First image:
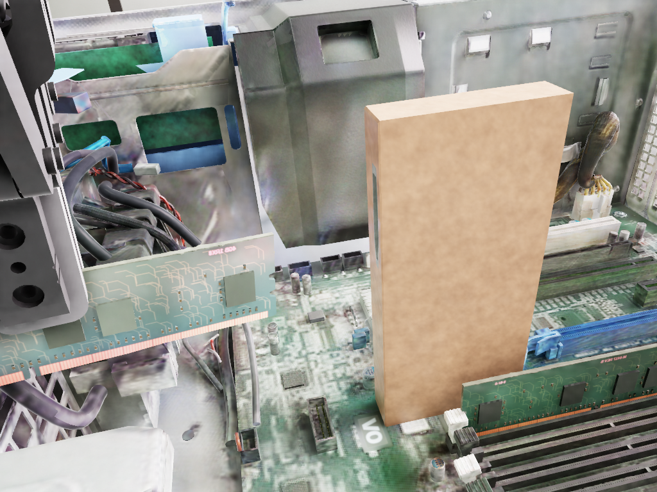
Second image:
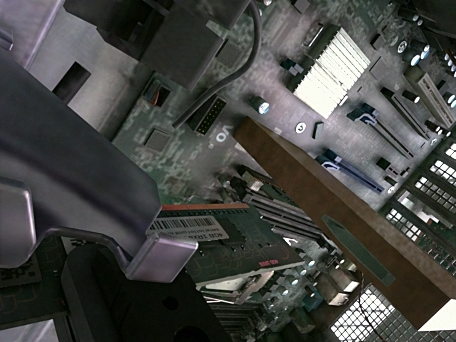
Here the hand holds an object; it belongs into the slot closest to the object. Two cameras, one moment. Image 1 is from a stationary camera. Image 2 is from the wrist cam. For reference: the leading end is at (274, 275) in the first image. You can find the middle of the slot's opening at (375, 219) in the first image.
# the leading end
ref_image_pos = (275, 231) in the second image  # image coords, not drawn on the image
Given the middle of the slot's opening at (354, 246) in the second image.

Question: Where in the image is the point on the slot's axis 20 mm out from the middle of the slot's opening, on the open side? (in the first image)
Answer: (317, 229)

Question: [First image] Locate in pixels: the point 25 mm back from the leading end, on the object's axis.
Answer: (195, 293)

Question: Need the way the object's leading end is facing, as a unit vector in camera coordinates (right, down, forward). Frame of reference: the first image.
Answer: [0.91, -0.19, 0.37]

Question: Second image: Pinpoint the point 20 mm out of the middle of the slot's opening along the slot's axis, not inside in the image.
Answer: (329, 238)

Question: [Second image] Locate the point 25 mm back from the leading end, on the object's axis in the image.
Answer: (222, 237)

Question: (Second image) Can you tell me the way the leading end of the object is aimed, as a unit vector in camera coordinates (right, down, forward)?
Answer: [0.74, 0.05, 0.67]

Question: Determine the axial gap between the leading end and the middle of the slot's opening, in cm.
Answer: 3.63

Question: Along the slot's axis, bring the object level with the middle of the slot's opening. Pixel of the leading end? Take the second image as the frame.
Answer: (325, 246)

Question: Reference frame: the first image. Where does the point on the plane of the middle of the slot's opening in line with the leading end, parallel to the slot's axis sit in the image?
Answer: (384, 255)

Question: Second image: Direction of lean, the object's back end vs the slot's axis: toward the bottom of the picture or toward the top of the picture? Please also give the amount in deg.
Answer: 14.4° down

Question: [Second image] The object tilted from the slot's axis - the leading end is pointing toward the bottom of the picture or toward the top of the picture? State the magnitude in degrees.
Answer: 14.4° up

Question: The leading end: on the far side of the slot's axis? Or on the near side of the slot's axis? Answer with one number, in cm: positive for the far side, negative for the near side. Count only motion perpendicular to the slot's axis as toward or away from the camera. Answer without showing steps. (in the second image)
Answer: 1.21

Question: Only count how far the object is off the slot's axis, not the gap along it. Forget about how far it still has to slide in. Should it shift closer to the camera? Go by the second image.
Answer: Yes

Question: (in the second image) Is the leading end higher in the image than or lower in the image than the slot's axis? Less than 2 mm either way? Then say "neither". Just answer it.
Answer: lower

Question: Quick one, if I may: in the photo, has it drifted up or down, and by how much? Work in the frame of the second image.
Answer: Down, 3.5 mm

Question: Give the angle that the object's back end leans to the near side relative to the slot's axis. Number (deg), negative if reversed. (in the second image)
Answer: -0.6

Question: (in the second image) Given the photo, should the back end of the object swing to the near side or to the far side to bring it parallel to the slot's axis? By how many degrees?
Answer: 0.6° to the near side

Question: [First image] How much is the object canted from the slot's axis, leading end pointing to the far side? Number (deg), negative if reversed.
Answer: 14.3
